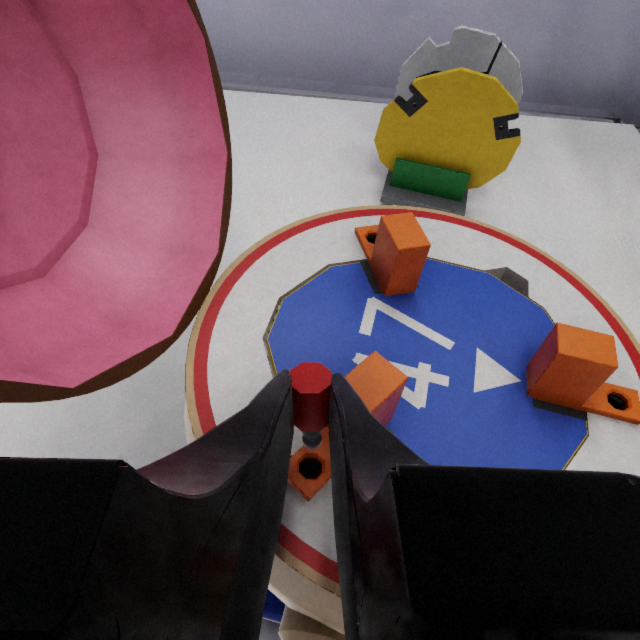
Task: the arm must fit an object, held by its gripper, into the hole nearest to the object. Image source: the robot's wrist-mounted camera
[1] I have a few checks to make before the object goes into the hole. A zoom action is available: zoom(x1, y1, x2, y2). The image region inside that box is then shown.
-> zoom(250, 380, 380, 510)
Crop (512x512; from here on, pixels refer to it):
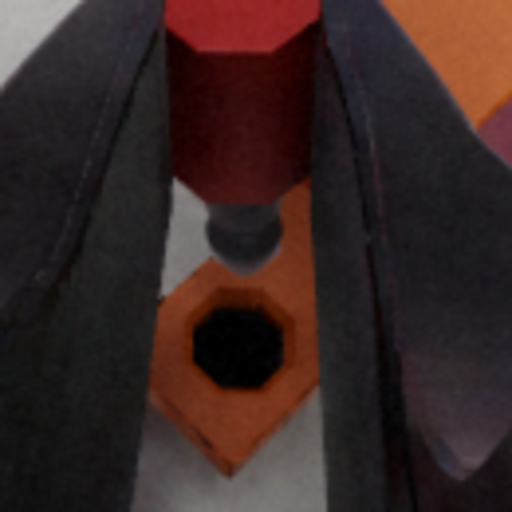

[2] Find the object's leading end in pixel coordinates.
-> (245, 265)

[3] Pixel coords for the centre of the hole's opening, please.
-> (239, 340)

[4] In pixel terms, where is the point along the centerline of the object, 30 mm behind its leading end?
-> (237, 3)

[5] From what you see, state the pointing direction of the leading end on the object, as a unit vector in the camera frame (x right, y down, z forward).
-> [0.01, 0.77, 0.64]

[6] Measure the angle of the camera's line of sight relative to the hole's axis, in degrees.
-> 24°

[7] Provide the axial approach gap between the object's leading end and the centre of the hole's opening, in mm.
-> 9 mm

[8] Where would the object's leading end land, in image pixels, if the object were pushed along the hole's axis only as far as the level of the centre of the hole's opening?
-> (236, 314)

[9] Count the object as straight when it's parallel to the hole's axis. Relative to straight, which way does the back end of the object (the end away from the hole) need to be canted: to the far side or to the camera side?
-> Camera side

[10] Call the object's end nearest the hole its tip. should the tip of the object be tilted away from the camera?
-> yes

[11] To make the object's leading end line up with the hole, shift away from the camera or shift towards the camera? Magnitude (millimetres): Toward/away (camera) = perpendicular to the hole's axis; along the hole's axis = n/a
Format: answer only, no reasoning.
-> towards, 2 mm

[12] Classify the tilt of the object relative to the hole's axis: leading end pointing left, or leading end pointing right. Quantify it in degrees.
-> right, 7°
